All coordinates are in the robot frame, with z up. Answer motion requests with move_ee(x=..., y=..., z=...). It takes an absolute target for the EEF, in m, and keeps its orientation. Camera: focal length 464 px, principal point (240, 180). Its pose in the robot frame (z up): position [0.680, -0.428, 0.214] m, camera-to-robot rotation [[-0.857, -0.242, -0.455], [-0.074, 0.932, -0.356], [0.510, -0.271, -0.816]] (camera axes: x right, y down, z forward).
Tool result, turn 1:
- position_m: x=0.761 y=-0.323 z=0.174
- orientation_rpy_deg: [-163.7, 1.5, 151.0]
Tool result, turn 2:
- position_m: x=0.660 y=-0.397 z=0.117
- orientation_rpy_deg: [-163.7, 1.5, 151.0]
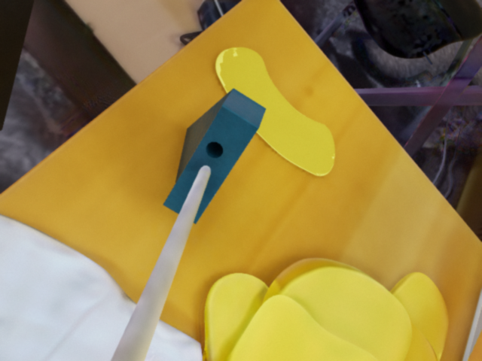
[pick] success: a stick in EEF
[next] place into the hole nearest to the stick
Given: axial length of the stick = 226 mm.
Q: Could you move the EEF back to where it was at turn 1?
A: move_ee(x=0.761, y=-0.323, z=0.174)
